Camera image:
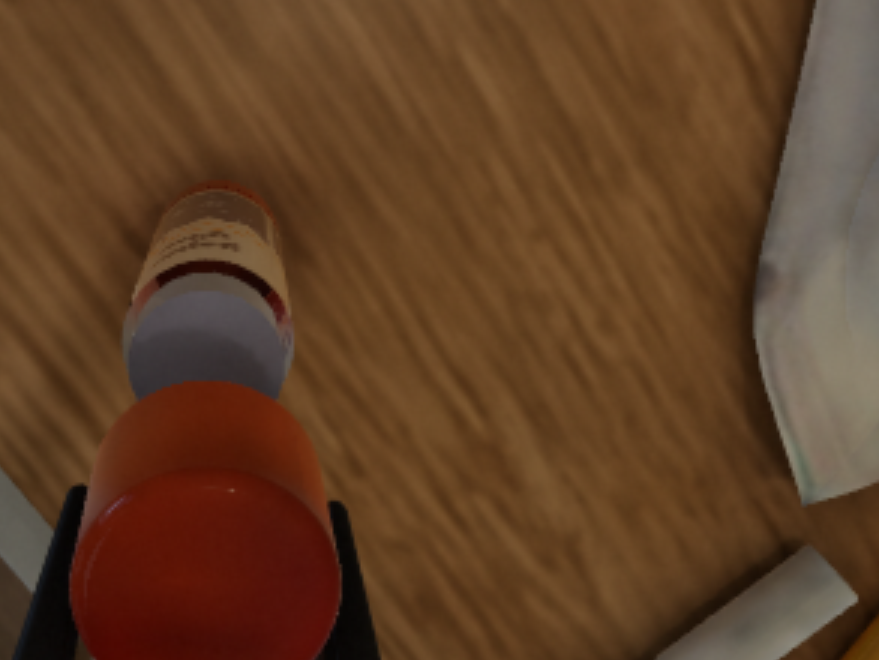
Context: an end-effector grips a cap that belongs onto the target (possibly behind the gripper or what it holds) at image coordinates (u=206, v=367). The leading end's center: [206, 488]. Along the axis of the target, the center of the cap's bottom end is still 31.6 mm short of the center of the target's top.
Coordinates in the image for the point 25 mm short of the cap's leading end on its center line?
[211, 589]

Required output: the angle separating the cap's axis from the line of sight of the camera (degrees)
23°

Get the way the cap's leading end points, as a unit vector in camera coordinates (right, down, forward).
[-0.05, -0.37, 0.93]

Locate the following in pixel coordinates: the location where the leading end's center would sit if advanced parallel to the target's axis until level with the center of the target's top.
[208, 400]

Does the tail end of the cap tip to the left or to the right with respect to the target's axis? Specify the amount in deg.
right, 1°

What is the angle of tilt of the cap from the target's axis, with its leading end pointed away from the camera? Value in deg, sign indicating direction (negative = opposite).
0

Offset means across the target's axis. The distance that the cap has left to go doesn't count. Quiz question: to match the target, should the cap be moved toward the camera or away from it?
Toward it

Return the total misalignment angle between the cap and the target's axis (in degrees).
1°
